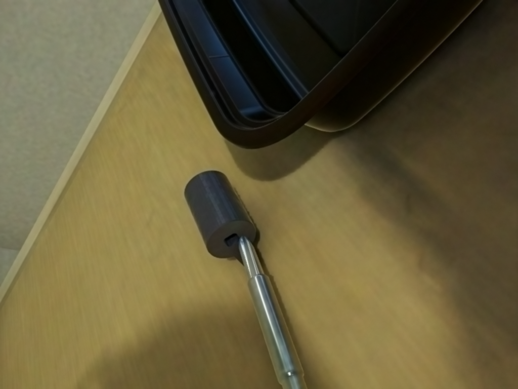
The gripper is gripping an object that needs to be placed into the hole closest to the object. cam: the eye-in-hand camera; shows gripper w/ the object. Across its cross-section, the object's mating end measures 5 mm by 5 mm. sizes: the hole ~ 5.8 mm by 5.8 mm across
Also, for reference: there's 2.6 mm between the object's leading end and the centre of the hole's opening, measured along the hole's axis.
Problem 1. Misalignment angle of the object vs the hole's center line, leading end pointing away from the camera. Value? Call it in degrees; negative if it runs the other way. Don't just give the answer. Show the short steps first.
Leading end at (242, 236)
50 mm back along its center line: (283, 355)
If it were straight, that would be at (301, 350)
The difference has a component of 2.7 px toward the camera
At about 1.47 px/mm, that's 2.7 / 1.47 = 1.8 mm
Its rear end leans asin(1.8 / 50) = 2° that way, so its leading end points away from the camera
Answer: 2
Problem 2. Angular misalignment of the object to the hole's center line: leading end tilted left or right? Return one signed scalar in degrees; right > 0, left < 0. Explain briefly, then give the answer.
Leading end at (242, 236)
50 mm back along its center line: (283, 355)
If it were straight, that would be at (301, 350)
The difference has a component of 18.4 px left
At about 3.36 px/mm, that's 18.4 / 3.36 = 5.5 mm
Its rear end leans asin(5.5 / 50) = 6° that way, so its leading end points right
Answer: 6
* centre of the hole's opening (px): (232, 240)
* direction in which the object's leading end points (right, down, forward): [-0.27, -0.65, 0.71]
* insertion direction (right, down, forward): [-0.38, -0.62, 0.68]
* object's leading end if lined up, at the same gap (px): (234, 244)
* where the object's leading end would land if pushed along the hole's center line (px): (239, 231)
